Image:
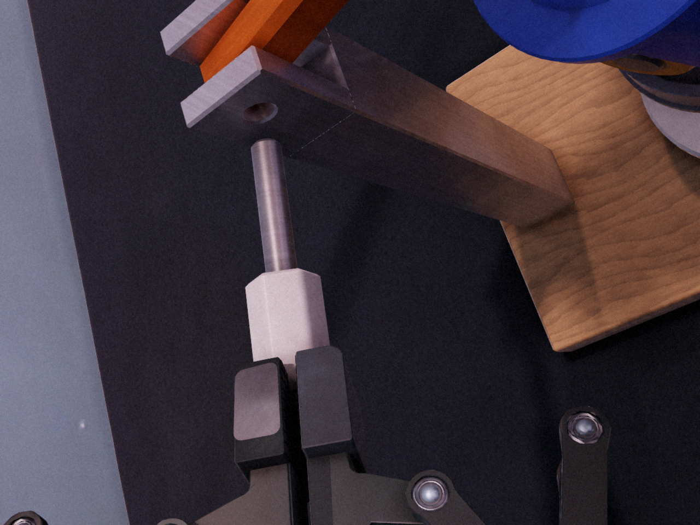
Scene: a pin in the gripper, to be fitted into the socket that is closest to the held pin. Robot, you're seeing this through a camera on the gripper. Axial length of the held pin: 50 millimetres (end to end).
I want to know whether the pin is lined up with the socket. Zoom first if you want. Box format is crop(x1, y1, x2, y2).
crop(150, 20, 410, 280)
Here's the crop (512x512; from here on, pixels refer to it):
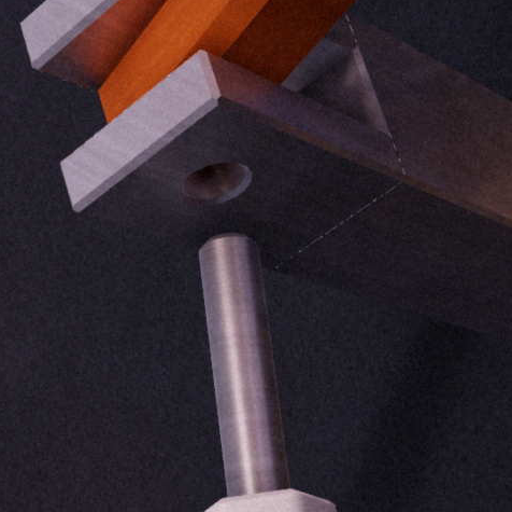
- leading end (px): (227, 242)
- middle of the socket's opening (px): (214, 183)
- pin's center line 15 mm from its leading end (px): (245, 381)
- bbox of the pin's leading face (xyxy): [197, 228, 257, 255]
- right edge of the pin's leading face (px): (257, 237)
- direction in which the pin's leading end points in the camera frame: [-0.14, -0.95, 0.29]
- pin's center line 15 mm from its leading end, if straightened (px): (269, 375)
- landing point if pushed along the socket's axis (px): (218, 211)

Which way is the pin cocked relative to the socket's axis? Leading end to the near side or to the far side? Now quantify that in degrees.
near side, 1°

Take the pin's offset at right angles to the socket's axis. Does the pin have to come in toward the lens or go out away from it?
in

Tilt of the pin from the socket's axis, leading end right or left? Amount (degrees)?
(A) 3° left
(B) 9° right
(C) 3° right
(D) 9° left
B

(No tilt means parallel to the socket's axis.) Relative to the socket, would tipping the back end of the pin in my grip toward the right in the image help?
Yes
